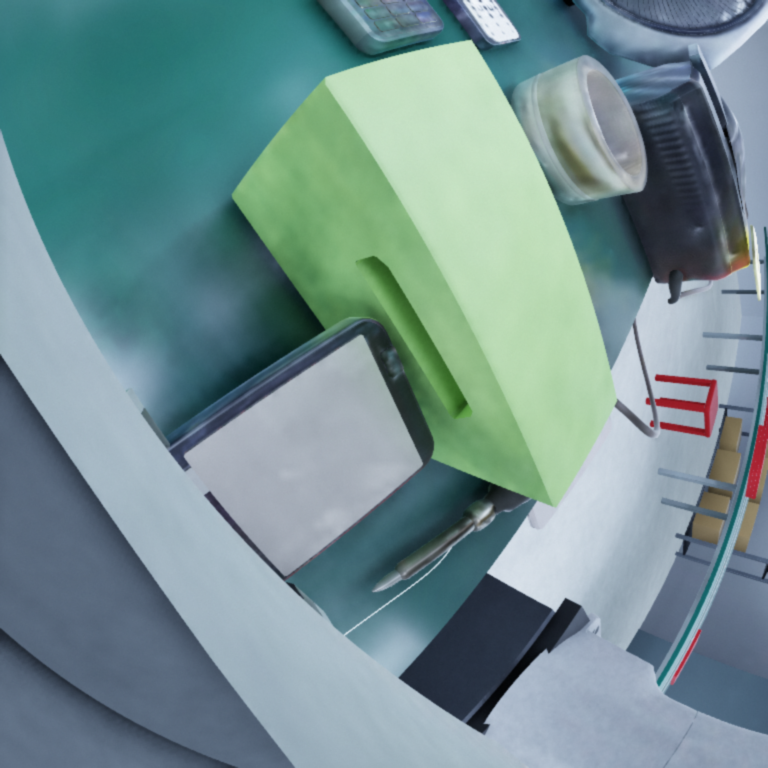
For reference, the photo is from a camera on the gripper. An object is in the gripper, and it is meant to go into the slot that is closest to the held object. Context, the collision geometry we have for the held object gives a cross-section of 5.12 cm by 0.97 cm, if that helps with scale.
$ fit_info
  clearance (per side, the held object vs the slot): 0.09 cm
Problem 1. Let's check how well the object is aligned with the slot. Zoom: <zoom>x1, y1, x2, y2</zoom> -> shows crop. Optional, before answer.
<zoom>160, 190, 630, 660</zoom>
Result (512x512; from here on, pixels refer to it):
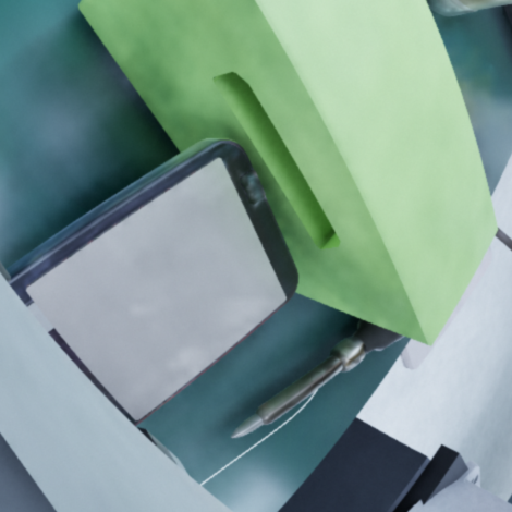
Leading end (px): [268, 217]
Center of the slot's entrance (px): [285, 172]
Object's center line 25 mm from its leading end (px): [191, 275]
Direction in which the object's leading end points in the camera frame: [0.74, -0.54, 0.39]
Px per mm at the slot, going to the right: 4.4
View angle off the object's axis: 65 deg
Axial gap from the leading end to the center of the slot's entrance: 4.5 mm
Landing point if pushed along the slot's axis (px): [279, 205]
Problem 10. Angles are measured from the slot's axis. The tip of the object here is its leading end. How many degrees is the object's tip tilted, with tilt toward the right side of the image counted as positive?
8°
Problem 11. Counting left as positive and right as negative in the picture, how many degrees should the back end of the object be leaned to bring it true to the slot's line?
-8°
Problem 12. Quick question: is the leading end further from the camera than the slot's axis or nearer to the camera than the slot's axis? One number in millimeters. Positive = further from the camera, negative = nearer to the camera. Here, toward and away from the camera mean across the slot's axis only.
+15.7
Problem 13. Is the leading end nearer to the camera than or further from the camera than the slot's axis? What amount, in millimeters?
15.7 mm further
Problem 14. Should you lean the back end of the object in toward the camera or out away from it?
away
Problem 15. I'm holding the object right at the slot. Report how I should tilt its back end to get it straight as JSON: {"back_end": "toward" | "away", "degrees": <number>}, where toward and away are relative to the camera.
{"back_end": "away", "degrees": 4}
